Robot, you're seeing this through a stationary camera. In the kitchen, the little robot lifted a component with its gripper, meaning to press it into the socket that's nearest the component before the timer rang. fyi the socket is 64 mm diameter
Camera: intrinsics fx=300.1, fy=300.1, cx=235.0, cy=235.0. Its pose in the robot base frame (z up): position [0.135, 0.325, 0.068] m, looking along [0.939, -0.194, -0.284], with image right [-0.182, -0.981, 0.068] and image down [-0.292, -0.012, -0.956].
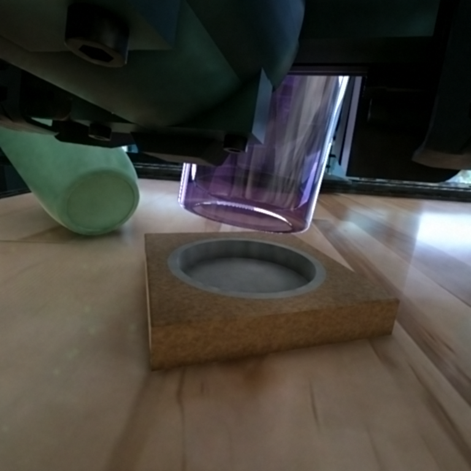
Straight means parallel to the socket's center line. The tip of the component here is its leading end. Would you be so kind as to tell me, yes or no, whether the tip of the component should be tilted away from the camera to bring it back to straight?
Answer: Yes

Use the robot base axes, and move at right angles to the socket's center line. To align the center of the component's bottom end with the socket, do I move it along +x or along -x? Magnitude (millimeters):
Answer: -x, 6.9 mm

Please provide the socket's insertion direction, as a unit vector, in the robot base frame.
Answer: [0.00, 0.00, -1.00]

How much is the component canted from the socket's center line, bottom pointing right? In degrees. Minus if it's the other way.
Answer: -6.9

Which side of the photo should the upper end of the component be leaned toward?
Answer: The left.

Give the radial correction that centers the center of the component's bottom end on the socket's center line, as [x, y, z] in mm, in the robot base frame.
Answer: [-6.9, -2.0, 0.0]

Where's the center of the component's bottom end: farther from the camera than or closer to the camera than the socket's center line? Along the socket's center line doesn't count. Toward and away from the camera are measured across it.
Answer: Farther

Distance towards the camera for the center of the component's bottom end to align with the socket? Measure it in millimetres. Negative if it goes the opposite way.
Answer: +6.3
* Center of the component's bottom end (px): (242, 218)
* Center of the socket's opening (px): (246, 260)
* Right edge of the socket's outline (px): (315, 266)
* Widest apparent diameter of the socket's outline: 139 px
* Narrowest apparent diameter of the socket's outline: 51 px
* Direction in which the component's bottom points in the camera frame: [-0.20, 0.97, -0.13]
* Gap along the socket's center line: 18.6 mm
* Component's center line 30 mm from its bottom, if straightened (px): (247, 153)
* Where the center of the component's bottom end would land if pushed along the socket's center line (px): (239, 255)
